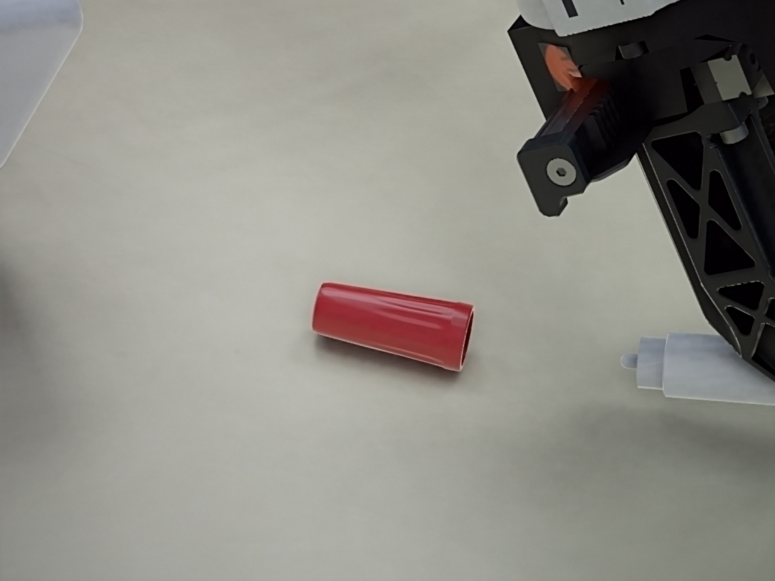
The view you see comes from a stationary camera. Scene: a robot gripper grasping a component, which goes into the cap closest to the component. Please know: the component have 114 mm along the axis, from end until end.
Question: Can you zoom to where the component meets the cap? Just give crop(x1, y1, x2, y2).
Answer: crop(375, 140, 775, 540)
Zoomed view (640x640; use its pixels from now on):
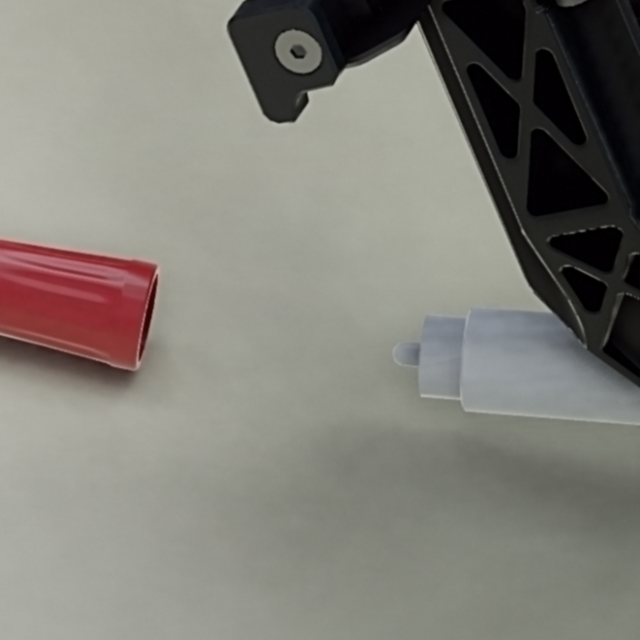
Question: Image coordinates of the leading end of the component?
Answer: [393, 352]
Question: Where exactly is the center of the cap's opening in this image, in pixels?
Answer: [148, 317]
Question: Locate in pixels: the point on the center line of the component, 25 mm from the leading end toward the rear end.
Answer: [571, 366]
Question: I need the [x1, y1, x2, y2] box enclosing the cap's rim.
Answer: [137, 273, 158, 362]
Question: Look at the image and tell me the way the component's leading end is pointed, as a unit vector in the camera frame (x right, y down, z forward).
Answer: [-0.97, -0.07, 0.22]
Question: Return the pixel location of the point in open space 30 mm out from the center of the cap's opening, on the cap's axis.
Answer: [356, 361]
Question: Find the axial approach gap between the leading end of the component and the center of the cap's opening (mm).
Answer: 35 mm
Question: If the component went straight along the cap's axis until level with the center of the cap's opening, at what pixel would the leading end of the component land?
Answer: [149, 301]
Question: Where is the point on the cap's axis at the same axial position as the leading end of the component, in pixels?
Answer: [390, 368]
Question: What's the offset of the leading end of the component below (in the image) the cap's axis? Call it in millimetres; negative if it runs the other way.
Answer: -2
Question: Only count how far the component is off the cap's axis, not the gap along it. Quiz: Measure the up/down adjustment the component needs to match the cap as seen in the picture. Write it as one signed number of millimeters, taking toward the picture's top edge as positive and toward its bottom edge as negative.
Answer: -2 mm
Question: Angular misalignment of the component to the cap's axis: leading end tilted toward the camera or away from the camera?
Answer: away
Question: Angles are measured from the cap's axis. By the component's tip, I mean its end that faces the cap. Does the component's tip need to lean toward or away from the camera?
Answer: It needs to lean toward the camera.
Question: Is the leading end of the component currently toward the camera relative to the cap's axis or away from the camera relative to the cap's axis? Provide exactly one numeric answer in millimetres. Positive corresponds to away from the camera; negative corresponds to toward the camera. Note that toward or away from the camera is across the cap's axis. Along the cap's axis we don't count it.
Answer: -2
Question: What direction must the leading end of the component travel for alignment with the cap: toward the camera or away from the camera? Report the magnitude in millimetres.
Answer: away, 2 mm
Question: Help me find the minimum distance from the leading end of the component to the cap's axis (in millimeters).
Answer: 3 mm
